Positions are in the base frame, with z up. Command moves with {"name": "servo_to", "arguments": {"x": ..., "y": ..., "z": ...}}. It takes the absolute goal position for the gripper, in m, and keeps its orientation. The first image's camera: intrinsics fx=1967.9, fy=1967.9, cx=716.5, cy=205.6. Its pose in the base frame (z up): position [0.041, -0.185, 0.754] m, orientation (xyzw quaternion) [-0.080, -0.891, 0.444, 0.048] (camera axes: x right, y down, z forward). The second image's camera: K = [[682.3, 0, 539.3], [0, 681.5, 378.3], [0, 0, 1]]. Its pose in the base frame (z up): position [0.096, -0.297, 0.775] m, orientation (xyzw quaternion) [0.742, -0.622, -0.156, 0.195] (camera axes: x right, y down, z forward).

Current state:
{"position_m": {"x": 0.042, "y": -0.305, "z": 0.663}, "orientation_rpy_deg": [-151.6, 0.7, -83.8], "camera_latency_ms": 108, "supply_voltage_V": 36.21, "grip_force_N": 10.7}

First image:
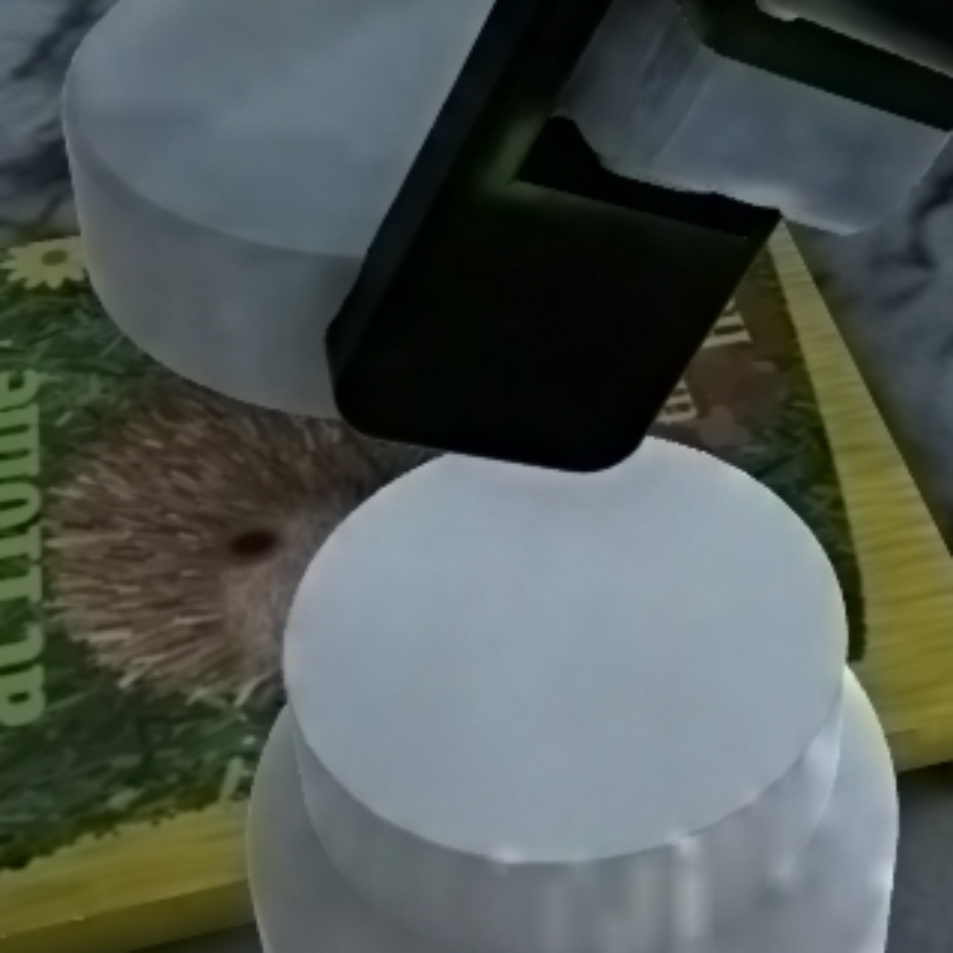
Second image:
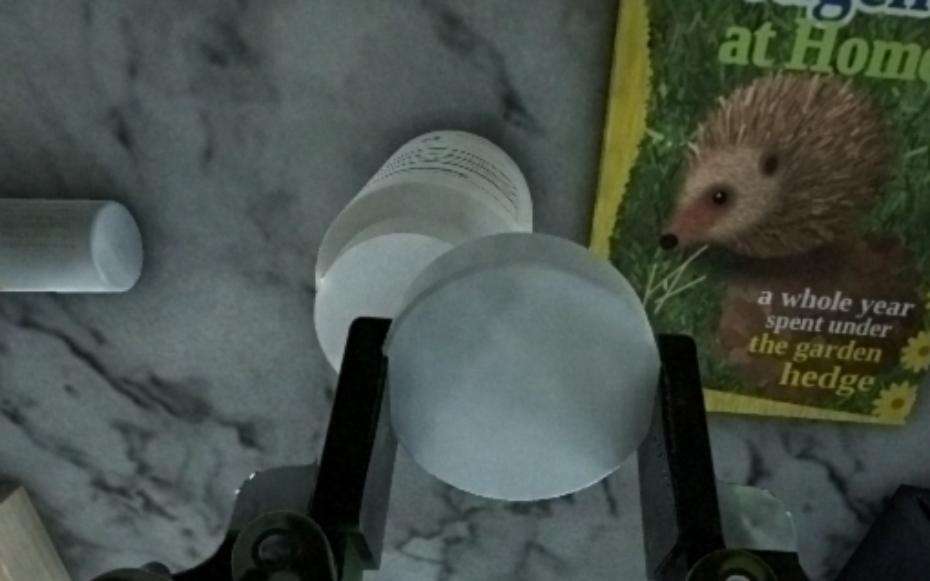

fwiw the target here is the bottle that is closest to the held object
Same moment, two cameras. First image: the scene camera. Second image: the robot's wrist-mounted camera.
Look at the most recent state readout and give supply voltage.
36.21 V
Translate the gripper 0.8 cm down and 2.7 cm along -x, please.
{"name": "servo_to", "arguments": {"x": 0.015, "y": -0.305, "z": 0.655}}
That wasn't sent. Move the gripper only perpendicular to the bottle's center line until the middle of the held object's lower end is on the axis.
{"name": "servo_to", "arguments": {"x": 0.034, "y": -0.283, "z": 0.663}}
